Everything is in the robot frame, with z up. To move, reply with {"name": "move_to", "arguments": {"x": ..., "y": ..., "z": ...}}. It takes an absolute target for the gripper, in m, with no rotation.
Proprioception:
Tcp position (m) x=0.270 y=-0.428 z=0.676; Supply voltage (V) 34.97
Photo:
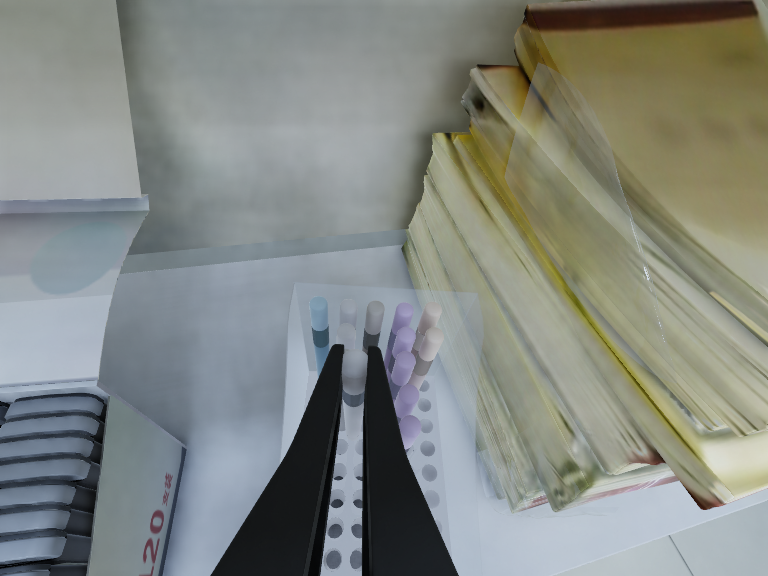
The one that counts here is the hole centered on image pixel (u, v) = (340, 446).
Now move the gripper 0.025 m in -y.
{"name": "move_to", "arguments": {"x": 0.270, "y": -0.453, "z": 0.676}}
